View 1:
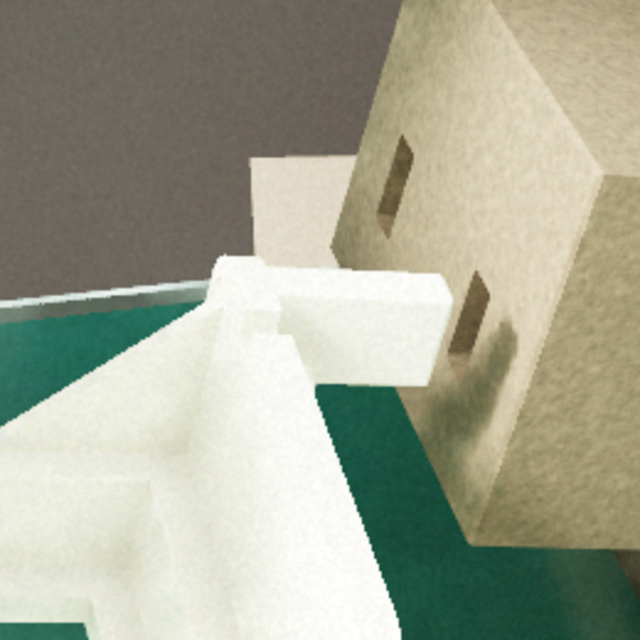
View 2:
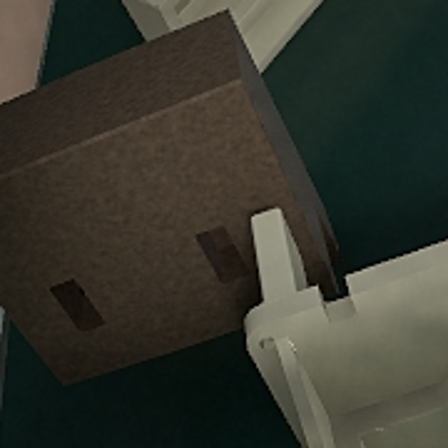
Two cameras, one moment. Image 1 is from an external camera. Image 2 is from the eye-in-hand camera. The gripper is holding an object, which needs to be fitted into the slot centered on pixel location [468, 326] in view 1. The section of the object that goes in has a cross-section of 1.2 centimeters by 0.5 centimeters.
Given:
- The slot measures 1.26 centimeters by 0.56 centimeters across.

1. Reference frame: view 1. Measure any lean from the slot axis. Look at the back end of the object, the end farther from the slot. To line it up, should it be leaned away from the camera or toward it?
Toward it

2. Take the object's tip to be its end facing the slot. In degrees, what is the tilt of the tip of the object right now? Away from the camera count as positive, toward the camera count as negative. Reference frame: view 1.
-1.6°

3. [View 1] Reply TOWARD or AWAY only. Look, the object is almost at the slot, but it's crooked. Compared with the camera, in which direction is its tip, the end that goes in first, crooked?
TOWARD

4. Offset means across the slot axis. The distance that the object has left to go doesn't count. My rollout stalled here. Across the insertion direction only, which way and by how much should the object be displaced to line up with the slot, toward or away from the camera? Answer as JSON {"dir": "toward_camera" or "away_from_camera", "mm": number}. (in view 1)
{"dir": "away_from_camera", "mm": 14}

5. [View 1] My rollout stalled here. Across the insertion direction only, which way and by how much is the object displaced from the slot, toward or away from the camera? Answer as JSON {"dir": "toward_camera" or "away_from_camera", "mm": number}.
{"dir": "toward_camera", "mm": 14}

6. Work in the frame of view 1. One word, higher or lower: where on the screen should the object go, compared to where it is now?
higher

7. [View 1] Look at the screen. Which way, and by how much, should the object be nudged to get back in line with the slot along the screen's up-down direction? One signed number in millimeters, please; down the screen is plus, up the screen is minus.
-1 mm
